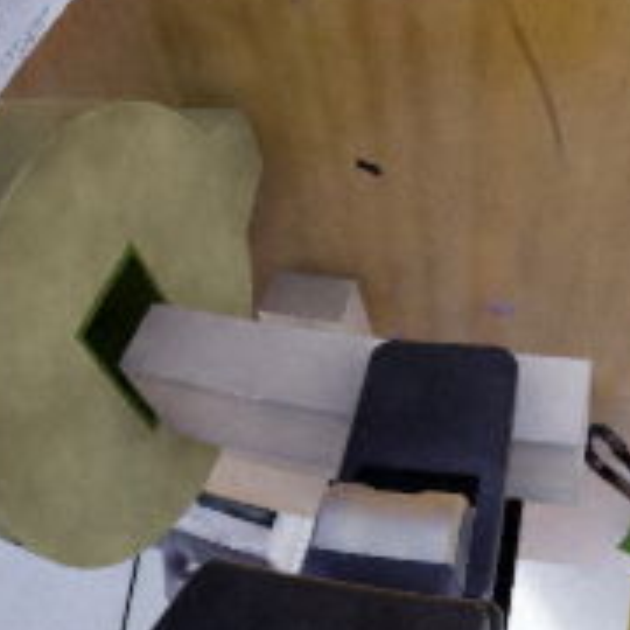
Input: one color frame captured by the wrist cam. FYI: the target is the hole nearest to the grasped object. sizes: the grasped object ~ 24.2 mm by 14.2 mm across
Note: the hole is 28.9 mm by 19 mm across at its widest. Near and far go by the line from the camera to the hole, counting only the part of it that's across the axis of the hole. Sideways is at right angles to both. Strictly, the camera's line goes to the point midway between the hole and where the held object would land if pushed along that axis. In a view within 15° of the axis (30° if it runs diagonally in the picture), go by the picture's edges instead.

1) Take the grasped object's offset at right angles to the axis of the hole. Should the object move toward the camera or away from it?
toward
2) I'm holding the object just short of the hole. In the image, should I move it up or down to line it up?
up
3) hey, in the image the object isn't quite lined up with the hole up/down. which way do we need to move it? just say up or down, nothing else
up
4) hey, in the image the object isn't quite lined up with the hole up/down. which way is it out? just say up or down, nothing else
down
